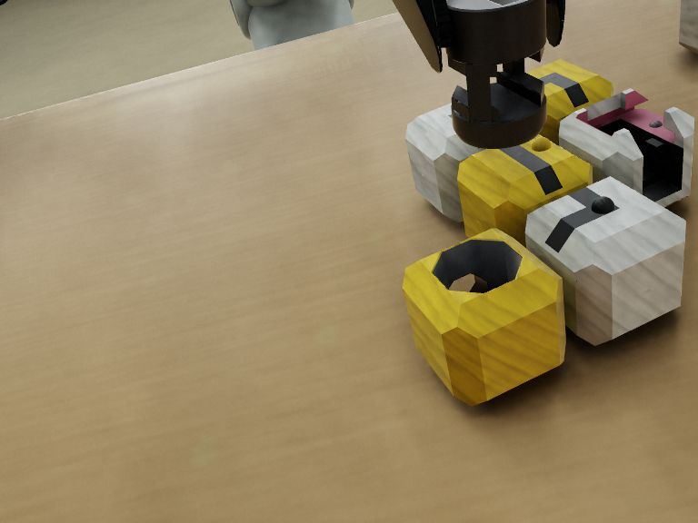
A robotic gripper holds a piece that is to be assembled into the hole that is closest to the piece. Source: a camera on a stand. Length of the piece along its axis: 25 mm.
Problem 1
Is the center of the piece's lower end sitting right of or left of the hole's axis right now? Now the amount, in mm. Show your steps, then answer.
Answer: Lower end at (499, 130), hole at (477, 264)
Gap along the axis ≈ 30.4 mm
Pushed straight in, it lands at (513, 258)
Its miss has a component of 37.0 px right
Scale that way ≈ 4.82 px/mm
Offset = 37.0 / 4.82 = 7.7 mm
So: right, 7.7 mm
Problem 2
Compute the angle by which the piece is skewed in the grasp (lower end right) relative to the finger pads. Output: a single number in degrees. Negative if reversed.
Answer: +2
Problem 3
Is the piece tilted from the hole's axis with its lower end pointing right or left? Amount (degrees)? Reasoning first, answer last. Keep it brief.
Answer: Lower end at (499, 130)
20 mm back along its center line: (494, 24)
If it were straight, that would be at (487, 25)
The difference has a component of 6.5 px right
At about 6.06 px/mm, that's 6.5 / 6.06 = 1.1 mm
Its rear end leans asin(1.1 / 20) = 3° that way, so its lower end points left
So: left, 3 deg
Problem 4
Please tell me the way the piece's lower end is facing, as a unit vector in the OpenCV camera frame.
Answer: [0.17, 0.80, 0.58]
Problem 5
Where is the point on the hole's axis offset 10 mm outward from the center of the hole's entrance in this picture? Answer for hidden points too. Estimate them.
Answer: (471, 226)
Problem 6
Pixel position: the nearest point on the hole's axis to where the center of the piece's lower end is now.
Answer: (458, 137)
